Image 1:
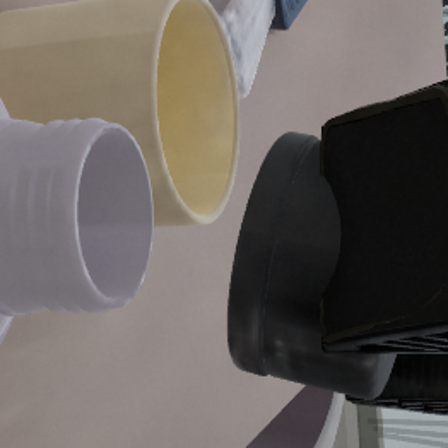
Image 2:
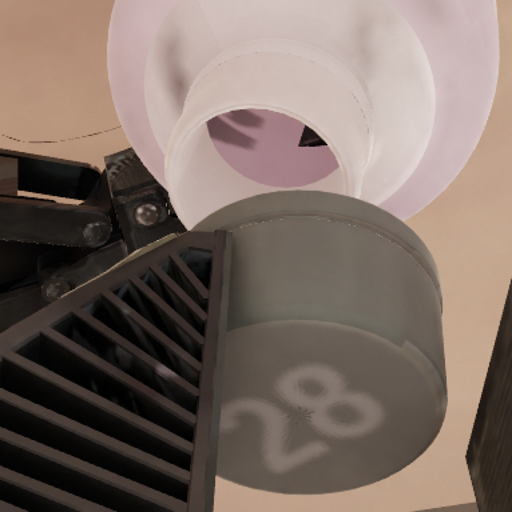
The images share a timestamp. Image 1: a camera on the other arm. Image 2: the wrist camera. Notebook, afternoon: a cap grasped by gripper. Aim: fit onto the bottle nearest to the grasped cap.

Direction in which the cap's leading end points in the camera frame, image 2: [0.03, -0.61, 0.79]
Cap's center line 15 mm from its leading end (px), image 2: (300, 398)
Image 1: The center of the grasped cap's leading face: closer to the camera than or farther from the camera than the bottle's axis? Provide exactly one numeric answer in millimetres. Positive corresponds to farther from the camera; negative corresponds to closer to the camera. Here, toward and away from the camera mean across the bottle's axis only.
7
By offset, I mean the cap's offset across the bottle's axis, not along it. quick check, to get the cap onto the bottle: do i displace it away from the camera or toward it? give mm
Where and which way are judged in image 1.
toward the camera, 7 mm
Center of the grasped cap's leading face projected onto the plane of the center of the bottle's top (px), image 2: (320, 210)
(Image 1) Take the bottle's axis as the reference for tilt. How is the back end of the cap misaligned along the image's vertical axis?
Tilted down
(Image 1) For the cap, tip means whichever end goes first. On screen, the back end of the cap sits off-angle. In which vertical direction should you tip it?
Up
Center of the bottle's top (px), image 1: (116, 215)
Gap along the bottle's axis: 17 mm
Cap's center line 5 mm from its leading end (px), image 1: (303, 258)
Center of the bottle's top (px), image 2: (258, 186)
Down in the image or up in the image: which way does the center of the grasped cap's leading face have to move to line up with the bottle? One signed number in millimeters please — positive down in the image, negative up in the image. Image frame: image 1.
-4
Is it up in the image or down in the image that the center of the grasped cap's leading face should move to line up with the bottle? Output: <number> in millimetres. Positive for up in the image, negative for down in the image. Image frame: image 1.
4
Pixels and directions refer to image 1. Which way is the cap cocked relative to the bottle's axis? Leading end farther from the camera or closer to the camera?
Closer
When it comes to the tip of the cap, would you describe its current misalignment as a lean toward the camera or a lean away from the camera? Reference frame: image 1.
Toward
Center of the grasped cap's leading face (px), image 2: (302, 289)
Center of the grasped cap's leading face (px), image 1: (265, 249)
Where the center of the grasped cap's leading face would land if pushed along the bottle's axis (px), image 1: (140, 248)
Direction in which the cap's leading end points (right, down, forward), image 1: [-0.89, -0.18, 0.42]
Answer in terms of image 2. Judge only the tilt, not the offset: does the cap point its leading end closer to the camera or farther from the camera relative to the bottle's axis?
Closer
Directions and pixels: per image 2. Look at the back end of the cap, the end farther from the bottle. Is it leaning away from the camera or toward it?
Away
